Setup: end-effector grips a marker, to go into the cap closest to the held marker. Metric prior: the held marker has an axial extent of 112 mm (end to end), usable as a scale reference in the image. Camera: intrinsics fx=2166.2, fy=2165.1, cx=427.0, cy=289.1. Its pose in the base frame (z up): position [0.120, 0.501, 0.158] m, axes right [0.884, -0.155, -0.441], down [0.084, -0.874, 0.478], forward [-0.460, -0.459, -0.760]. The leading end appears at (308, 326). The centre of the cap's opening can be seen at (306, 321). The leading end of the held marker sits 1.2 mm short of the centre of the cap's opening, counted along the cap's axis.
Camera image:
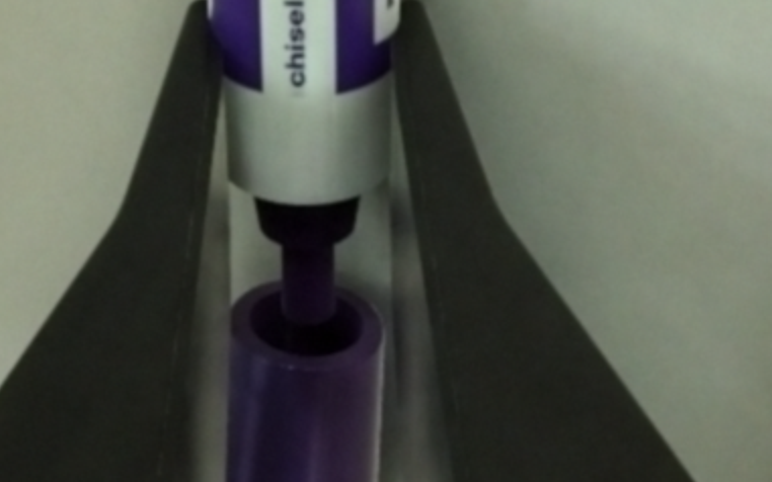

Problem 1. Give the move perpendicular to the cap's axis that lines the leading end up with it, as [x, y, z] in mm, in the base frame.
[-1.2, 0.4, -2.0]
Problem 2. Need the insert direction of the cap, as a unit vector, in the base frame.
[-0.30, -0.95, 0.01]
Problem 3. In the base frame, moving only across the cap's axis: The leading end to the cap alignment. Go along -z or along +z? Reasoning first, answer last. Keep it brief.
Move right ≈ -0.3 mm, along [0.86, -0.28, -0.42]
Move to the far side ≈ 2.3 mm, along [-0.41, 0.12, -0.91]
z: -0.3 × -0.42 + 2.3 × -0.91 = -2.0 mm
Answer: -z
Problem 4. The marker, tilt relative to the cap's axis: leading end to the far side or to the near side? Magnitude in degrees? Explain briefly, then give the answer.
If it were straight, the marker would be seen about 54° from end-on
It's seen about 53° from end-on
Its tail end leans 54 - 53 = 1° to the near side, so its leading end points to the far side
Answer: far side, 1°
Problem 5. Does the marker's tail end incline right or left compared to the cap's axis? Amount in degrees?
left, 6°
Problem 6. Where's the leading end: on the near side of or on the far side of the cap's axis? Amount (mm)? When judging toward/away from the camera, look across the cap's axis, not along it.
near side, 2.3 mm
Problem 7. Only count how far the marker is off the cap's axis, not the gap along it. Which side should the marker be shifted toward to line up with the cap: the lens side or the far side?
the far side
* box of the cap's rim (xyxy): [249, 288, 363, 356]
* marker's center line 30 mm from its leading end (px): (305, 52)
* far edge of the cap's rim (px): (310, 288)
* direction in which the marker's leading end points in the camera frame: [-0.02, 0.81, 0.58]
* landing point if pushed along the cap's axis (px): (307, 336)
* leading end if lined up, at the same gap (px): (307, 311)
